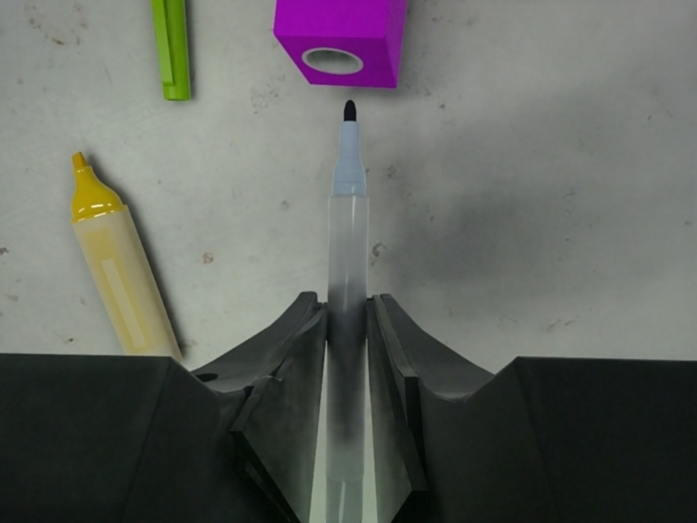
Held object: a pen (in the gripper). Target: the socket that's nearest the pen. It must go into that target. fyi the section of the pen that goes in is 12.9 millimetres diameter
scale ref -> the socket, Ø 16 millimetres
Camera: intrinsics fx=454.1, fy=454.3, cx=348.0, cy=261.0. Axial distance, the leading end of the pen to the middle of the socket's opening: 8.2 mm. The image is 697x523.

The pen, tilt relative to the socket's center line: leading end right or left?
Left
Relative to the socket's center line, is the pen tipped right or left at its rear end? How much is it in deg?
Right, 6°
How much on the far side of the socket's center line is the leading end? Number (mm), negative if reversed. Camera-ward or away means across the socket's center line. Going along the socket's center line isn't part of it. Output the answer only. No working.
7.8
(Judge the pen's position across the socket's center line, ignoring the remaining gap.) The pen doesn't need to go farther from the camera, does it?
No, it doesn't.
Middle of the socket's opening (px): (332, 61)
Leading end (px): (350, 100)
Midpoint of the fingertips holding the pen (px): (347, 288)
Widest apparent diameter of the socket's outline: 53 px
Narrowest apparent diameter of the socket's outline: 21 px
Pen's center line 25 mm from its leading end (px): (349, 177)
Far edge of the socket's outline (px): (332, 71)
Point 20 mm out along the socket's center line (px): (325, 127)
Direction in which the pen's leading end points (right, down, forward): [0.02, -1.00, -0.03]
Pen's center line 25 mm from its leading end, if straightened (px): (341, 177)
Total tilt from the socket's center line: 6°
